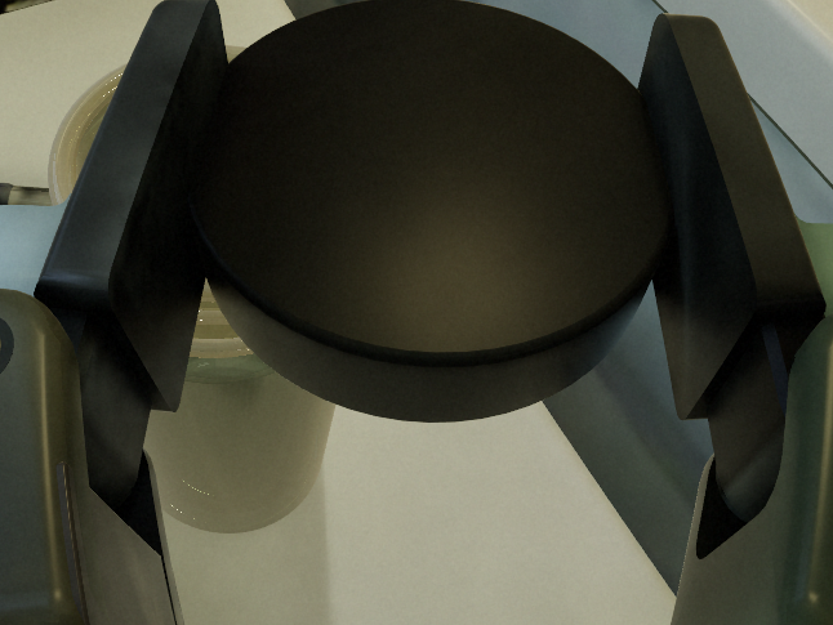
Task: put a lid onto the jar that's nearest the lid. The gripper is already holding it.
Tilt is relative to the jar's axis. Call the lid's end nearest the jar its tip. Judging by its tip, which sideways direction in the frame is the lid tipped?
Right
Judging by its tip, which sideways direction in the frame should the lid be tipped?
Left
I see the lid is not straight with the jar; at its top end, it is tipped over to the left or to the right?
It is tipped to the left.
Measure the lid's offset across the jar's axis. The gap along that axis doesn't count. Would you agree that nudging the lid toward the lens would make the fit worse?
Yes
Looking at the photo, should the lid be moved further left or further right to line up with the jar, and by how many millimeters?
Further left, 26.8 mm
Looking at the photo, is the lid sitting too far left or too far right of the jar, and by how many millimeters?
Too far right, 26.8 mm
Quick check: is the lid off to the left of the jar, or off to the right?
It's off to the right.
